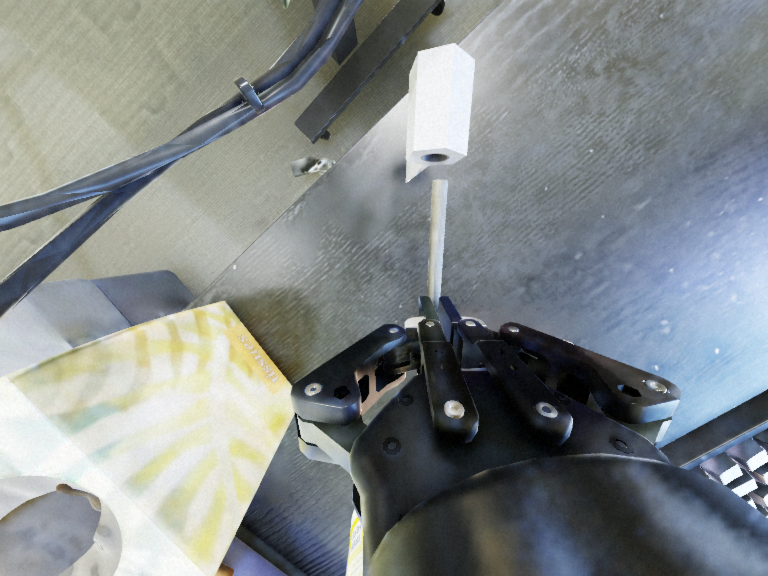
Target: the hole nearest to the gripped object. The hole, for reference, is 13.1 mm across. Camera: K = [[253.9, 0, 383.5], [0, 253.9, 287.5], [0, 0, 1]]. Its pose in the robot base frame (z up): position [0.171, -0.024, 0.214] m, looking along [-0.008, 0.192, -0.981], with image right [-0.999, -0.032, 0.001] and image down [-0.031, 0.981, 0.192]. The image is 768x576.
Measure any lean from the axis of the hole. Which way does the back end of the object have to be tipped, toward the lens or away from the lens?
Toward the lens
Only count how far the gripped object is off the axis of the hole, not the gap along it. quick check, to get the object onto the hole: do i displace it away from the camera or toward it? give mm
toward the camera, 5 mm
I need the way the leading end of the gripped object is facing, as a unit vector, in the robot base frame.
[0.05, -0.99, 0.16]
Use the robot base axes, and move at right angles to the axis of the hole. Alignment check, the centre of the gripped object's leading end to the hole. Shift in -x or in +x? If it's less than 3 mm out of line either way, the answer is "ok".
+x
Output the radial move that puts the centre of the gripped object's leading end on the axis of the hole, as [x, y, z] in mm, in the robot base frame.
[4.4, 0.0, 3.8]
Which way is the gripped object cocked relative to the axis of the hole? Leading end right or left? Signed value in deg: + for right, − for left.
-1
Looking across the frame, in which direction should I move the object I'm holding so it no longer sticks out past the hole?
To the left.
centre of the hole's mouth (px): (434,157)
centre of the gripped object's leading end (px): (440,179)
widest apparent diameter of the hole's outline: 25 px
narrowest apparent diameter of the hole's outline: 8 px
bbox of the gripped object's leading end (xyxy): [432, 179, 448, 180]
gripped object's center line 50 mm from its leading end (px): (435,266)
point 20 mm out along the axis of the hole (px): (432,197)
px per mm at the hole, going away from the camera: 0.6
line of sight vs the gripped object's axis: 87 degrees
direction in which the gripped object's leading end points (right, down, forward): [-0.01, -0.94, -0.35]
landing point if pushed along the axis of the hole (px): (441,160)
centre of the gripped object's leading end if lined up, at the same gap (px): (433,178)
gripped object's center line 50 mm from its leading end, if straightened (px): (433,268)
